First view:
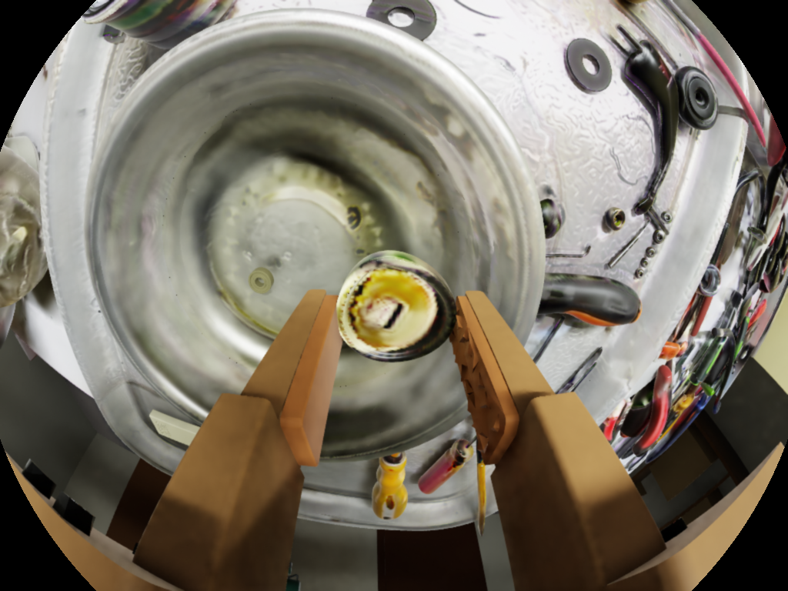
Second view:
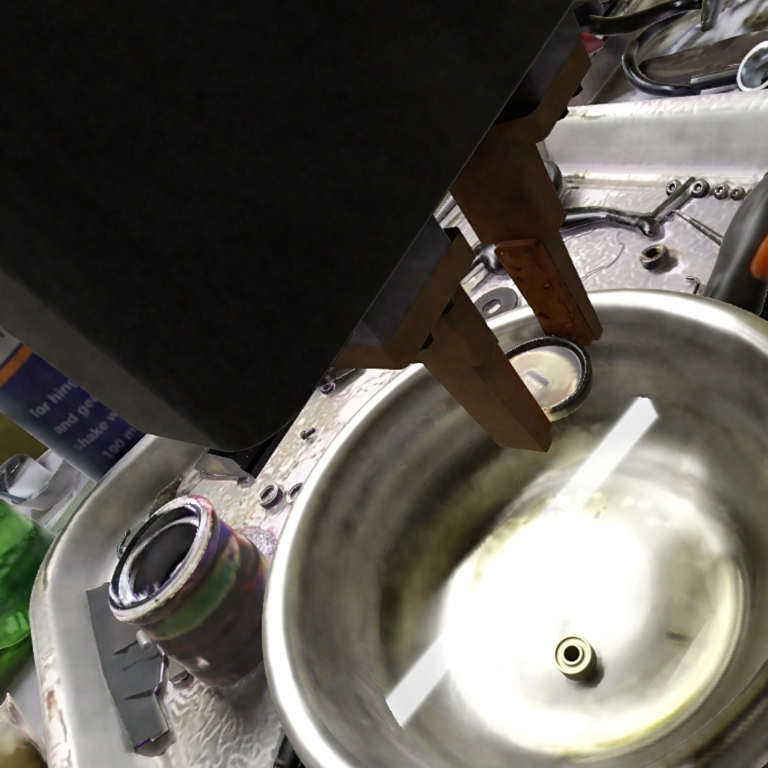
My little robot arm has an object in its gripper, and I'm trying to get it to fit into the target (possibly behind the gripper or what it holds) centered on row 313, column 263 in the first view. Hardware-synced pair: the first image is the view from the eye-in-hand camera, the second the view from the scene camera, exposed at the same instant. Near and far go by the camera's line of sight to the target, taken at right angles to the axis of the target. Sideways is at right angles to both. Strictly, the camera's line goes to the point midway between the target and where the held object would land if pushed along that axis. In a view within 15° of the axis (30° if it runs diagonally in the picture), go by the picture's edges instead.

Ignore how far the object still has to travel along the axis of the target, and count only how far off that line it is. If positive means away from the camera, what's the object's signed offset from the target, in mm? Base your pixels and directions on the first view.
-15.7 mm

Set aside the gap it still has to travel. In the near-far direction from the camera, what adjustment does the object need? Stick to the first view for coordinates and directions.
Move it farther from the camera.

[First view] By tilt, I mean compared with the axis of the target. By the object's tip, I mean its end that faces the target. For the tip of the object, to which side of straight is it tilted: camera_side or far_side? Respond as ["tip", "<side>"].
["tip", "camera_side"]

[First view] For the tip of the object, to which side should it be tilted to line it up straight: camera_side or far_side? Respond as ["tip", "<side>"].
["tip", "far_side"]

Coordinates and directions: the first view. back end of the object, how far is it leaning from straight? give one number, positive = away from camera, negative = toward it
+8°

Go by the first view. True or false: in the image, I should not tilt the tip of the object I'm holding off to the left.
True

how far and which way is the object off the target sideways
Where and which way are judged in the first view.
28.4 mm right

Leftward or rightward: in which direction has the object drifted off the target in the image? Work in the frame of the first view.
Rightward

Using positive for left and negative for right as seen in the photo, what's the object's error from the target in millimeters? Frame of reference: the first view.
-28.4 mm
